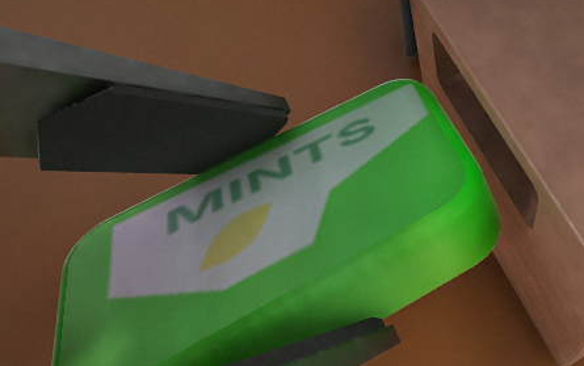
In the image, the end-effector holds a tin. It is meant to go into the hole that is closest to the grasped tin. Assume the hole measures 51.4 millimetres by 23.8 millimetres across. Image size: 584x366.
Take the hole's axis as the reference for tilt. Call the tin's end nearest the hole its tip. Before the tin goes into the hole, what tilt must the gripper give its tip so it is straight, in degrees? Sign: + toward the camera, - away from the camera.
-6.8°
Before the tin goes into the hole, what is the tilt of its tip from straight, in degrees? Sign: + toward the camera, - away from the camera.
+6.8°
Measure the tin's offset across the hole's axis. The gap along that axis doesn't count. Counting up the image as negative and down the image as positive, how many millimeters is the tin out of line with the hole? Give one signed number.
+2.2 mm
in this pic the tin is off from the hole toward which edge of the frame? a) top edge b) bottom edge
b
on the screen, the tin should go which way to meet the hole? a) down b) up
b
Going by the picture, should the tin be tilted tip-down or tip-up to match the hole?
tip-down
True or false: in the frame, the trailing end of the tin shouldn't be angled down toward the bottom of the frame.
True
